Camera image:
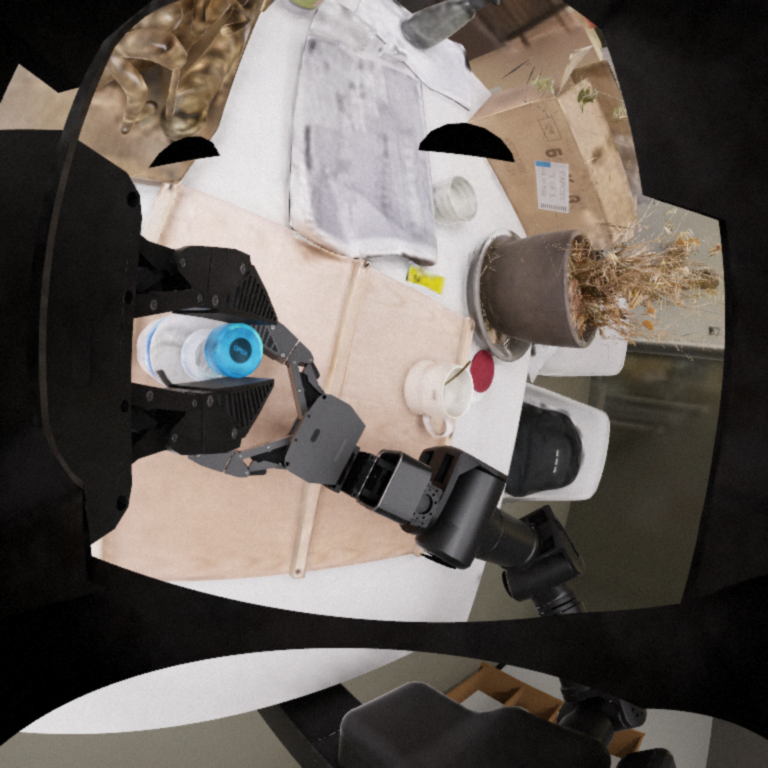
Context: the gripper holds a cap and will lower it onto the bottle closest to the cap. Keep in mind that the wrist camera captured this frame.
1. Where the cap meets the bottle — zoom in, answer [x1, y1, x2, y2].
[180, 320, 300, 440]
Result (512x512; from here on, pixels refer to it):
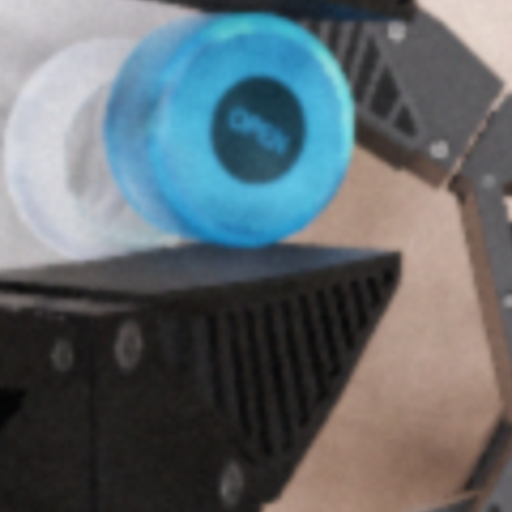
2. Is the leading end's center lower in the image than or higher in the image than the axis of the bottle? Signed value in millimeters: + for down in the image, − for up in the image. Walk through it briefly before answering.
Leading end at (205, 126), bottle at (142, 157)
Gap along the axis ≈ 3.9 mm
Pushed straight on, it lands at (196, 126)
Its miss has a component of 38.4 px up in the image
Scale that way ≈ 7.27 px/mm
Offset = 38.4 / 7.27 = 5.3 mm
Answer: -5.3
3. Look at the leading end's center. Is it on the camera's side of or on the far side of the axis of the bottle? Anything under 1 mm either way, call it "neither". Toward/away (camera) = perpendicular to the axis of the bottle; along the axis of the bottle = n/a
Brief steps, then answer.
Leading end at (205, 126), bottle at (142, 157)
Gap along the axis ≈ 3.9 mm
Pushed straight on, it lands at (196, 126)
Its miss has a component of 49.4 px away from the camera
Scale that way ≈ 6.72 px/mm
Offset = 49.4 / 6.72 = 7.4 mm
Answer: far side
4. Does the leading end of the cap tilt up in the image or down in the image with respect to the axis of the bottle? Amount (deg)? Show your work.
Leading end at (205, 126)
10 mm back along its center line: (235, 128)
If it were straight, that would be at (228, 129)
The difference has a component of 1.4 px up in the image
At about 7.63 px/mm, that's 1.4 / 7.63 = 0.2 mm
Its rear end leans asin(0.2 / 10) = 1° that way, so its leading end points down in the image
Answer: 1 degree down
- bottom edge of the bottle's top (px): (130, 248)
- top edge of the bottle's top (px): (155, 66)
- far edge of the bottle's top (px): (225, 168)
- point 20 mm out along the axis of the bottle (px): (185, 164)
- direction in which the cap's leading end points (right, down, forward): [-0.74, -0.10, 0.66]
